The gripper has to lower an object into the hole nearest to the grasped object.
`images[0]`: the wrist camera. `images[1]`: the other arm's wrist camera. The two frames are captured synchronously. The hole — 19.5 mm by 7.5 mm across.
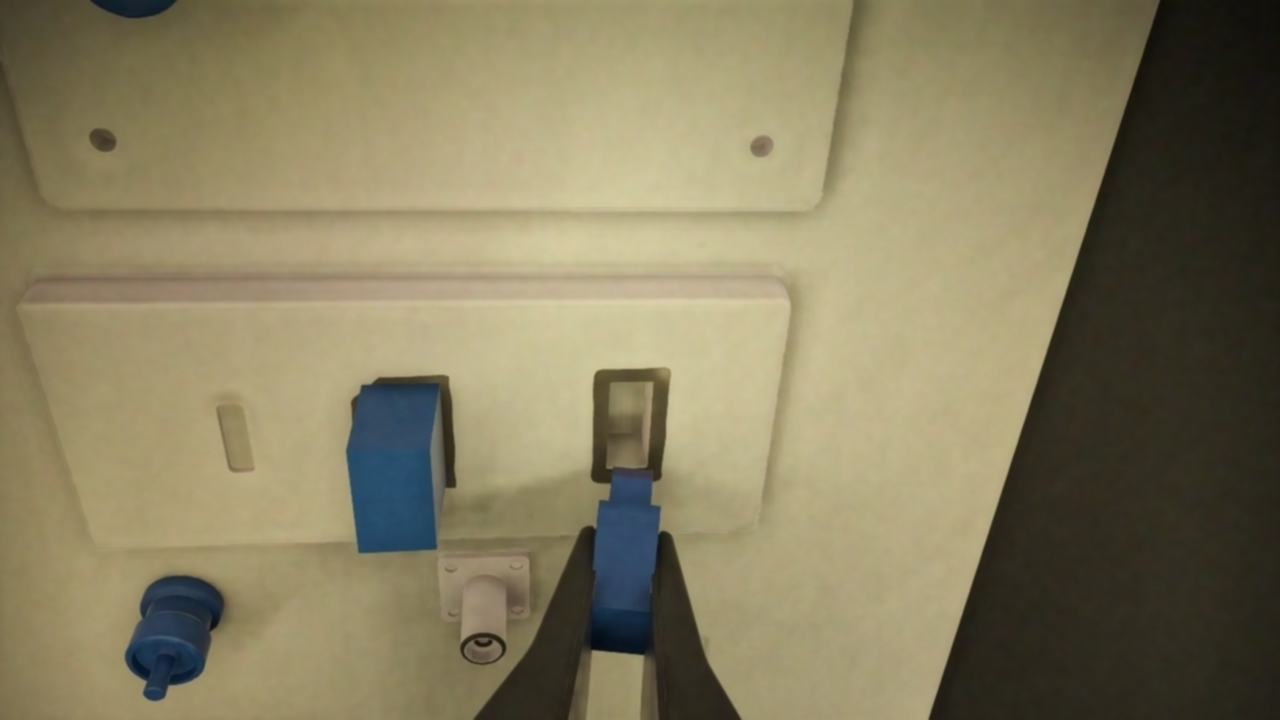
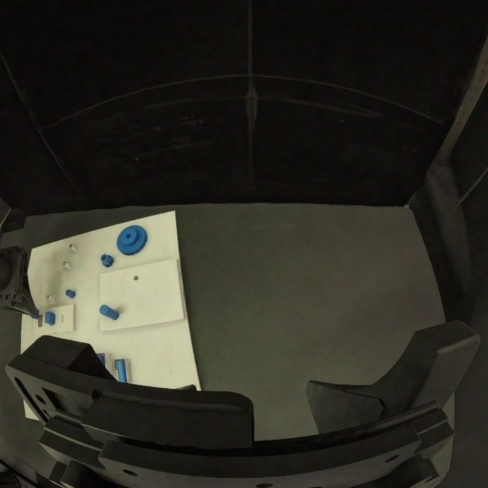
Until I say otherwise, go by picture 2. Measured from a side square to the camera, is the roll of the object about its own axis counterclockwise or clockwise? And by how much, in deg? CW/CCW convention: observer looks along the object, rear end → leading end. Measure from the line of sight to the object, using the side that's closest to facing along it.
Can't tell exactly from this view: somewhere between 6° counterclockwise and 46° counterclockwise. I'd look again from closer, or from another side.

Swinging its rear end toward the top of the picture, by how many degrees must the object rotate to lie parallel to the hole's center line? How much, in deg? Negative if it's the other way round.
-4

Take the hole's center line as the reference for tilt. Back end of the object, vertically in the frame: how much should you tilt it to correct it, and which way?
4°, down

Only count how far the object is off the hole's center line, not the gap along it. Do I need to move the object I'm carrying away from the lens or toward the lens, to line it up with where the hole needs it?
I need to move it toward the lens.

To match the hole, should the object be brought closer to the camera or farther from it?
Closer

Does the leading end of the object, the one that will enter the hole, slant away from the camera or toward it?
away

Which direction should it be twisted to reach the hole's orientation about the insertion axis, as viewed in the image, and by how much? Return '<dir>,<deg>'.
counterclockwise,2

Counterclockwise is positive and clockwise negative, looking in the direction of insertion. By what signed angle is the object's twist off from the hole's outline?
-2°

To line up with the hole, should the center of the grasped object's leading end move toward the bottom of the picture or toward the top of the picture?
down

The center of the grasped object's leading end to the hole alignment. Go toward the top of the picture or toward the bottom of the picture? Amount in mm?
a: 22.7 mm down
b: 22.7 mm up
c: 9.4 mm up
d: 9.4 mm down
d
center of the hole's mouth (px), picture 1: x=629, y=428
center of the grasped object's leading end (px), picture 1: x=629, y=509
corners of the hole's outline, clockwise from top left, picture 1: x=609, y=381, x=655, y=381, x=648, y=471, x=605, y=472
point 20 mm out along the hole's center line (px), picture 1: x=641, y=509
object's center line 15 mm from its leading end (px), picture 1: x=622, y=576
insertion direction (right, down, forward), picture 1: [-0.10, -0.57, 0.82]
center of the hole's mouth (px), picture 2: x=40, y=320
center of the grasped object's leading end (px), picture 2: x=37, y=314
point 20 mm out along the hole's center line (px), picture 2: x=33, y=318
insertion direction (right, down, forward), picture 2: [0.02, 0.49, 0.87]
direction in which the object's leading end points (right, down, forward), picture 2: [-0.13, 0.53, 0.84]
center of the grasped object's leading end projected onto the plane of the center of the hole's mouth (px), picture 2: x=40, y=316
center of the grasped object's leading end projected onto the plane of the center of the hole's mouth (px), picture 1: x=624, y=472

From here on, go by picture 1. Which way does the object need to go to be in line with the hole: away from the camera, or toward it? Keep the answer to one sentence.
It needs to go toward the camera.

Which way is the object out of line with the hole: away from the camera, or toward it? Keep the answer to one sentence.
It is out of line away from the camera.
